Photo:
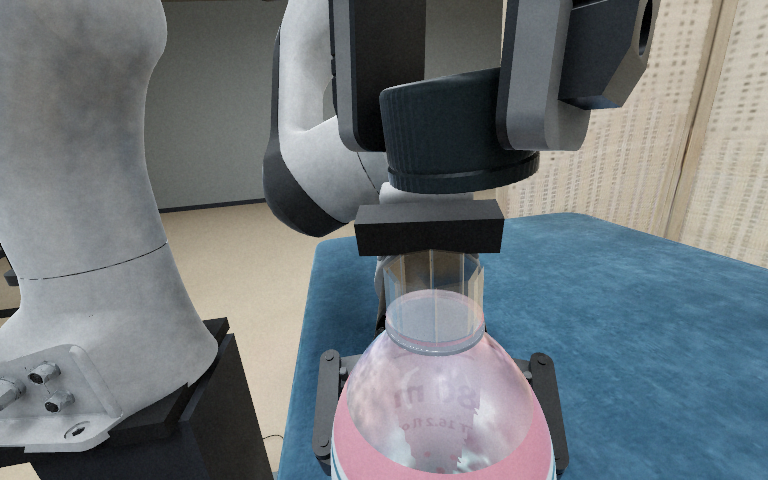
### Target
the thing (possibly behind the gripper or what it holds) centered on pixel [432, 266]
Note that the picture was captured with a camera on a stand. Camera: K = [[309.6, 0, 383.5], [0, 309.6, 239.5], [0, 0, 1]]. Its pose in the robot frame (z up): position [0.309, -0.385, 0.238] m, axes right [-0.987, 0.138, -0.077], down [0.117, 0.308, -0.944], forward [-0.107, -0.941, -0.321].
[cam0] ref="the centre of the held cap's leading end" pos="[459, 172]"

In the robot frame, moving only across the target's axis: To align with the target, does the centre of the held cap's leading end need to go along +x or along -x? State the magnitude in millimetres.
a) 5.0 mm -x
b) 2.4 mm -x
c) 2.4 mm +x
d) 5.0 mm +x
d
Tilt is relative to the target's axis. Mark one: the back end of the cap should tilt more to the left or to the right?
right
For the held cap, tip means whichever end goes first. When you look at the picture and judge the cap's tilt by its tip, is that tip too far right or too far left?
The tip is too far right.
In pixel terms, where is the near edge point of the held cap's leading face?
[464, 193]
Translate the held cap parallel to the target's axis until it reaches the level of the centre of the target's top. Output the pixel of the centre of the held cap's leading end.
[459, 273]
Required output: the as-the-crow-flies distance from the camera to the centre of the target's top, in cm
8.2 cm
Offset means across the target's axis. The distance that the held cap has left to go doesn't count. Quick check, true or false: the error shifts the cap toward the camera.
True
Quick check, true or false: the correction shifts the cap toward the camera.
False
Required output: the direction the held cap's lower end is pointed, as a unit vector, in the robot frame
[-0.09, -0.09, -0.99]
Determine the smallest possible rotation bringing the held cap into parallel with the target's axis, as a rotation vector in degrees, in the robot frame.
[5, -5, 0]
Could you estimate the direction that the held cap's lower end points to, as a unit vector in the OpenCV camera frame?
[0.16, 0.90, 0.41]
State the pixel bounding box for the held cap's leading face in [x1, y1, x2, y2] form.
[389, 155, 539, 195]
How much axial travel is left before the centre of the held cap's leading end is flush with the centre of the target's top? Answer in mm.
24.3 mm
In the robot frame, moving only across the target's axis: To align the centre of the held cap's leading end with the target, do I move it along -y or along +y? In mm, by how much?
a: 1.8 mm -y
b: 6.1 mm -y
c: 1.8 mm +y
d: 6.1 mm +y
b
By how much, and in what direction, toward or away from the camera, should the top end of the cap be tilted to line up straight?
6° away from the camera
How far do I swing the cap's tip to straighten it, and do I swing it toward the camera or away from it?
6°, toward the camera
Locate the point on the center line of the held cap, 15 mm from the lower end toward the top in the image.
[455, 97]
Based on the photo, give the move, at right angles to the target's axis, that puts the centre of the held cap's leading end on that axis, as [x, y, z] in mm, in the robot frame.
[5.0, -6.1, 0.0]
